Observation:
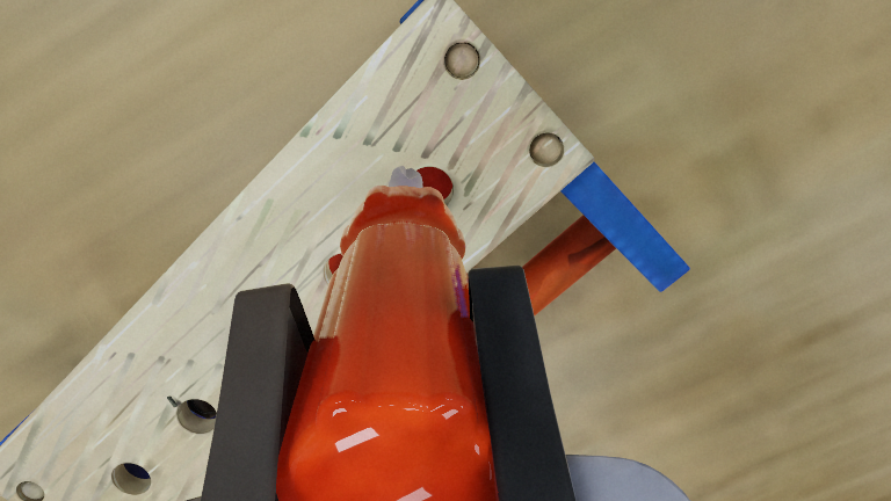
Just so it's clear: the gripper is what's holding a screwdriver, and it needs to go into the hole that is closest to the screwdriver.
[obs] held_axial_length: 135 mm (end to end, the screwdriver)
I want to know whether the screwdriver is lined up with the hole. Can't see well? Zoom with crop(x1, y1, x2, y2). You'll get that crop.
crop(340, 100, 490, 250)
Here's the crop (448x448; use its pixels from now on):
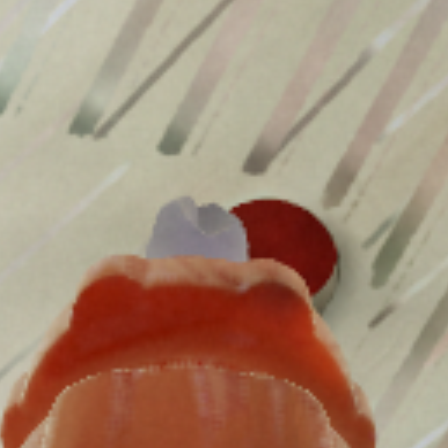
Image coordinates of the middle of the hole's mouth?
(268, 266)
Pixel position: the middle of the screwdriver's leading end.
(194, 219)
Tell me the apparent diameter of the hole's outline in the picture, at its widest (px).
139 px
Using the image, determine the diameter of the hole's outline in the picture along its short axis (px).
132 px
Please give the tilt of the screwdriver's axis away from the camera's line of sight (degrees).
14 degrees
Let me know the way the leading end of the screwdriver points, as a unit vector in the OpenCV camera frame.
[-0.06, -0.36, 0.93]
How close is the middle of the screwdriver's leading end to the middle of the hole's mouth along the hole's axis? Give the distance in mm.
Hard to tell when looking along the axis: about 1 to 22 mm. A look from the side would help.
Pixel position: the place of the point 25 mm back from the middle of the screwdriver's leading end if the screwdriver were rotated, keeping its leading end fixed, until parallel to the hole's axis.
(174, 285)
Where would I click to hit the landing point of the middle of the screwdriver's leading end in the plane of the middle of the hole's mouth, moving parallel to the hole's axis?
(202, 192)
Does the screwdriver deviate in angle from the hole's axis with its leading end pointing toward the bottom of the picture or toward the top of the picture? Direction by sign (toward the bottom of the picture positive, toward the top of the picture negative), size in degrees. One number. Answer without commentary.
-1
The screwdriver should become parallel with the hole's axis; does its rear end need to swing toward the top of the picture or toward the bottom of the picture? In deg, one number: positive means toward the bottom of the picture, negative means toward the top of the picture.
-1
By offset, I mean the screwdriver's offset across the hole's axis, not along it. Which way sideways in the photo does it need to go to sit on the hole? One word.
right
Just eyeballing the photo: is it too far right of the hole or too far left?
It's too far left.
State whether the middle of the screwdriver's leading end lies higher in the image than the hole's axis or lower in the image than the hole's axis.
Higher
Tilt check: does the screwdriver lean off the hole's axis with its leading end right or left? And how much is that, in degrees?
Left, 4 degrees
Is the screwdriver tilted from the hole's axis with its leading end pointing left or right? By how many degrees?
Left, 4 degrees
